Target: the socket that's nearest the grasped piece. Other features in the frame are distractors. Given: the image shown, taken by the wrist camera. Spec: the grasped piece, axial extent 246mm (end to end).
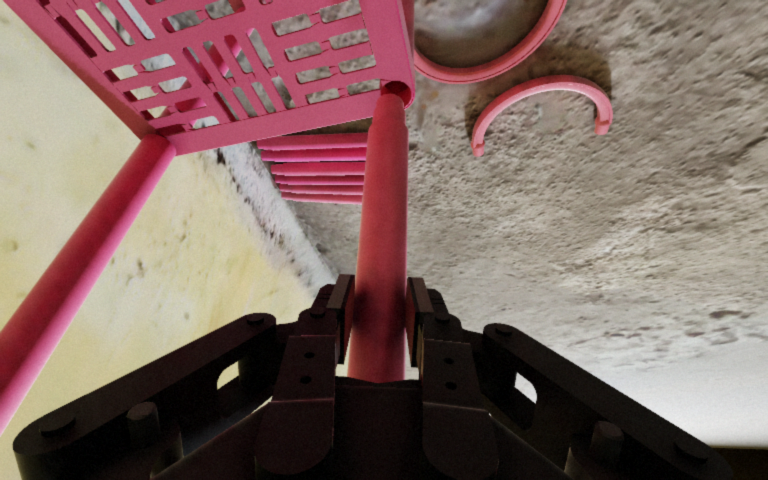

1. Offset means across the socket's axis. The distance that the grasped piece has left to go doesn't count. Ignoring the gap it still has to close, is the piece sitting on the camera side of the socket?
Yes
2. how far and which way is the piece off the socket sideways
4 mm left
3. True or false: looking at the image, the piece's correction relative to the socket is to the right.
True
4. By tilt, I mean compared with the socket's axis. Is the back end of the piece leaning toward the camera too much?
No
